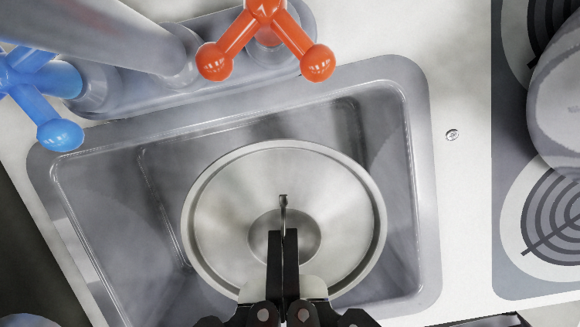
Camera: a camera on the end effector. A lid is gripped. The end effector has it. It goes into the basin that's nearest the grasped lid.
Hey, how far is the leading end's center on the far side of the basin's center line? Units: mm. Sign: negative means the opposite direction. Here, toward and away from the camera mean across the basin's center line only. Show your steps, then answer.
Leading end at (284, 229), basin at (248, 234)
Gap along the axis ≈ 11.0 mm
Pushed straight in, it lands at (284, 220)
Its miss has a component of 19.3 px closer to the camera
Scale that way ≈ 1.31 px/mm
Offset = 19.3 / 1.31 = 14.7 mm
Final answer: -14.7
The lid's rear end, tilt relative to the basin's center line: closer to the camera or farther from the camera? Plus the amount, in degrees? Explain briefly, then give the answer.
Leading end at (284, 229)
10 mm back along its center line: (284, 240)
If it were straight, that would be at (284, 238)
The difference has a component of 1.5 px farther from the camera
At about 1.51 px/mm, that's 1.5 / 1.51 = 1.0 mm
Its rear end leans asin(1.0 / 10) = 6° that way, so its leading end points closer to the camera
Final answer: farther, 6 degrees
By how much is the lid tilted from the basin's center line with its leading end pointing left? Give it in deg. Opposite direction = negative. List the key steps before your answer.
Leading end at (284, 229)
10 mm back along its center line: (284, 240)
If it were straight, that would be at (284, 238)
The difference has a component of 0.7 px right
At about 1.7 px/mm, that's 0.7 / 1.7 = 0.4 mm
Its rear end leans asin(0.4 / 10) = 2° that way, so its leading end points left
Final answer: +2
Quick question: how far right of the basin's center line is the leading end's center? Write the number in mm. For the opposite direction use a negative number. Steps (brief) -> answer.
Leading end at (284, 229), basin at (248, 234)
Gap along the axis ≈ 11.0 mm
Pushed straight in, it lands at (284, 220)
Its miss has a component of 33.4 px right
Scale that way ≈ 1.46 px/mm
Offset = 33.4 / 1.46 = 22.9 mm
Final answer: +22.9
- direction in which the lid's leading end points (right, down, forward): [-0.02, -0.35, 0.94]
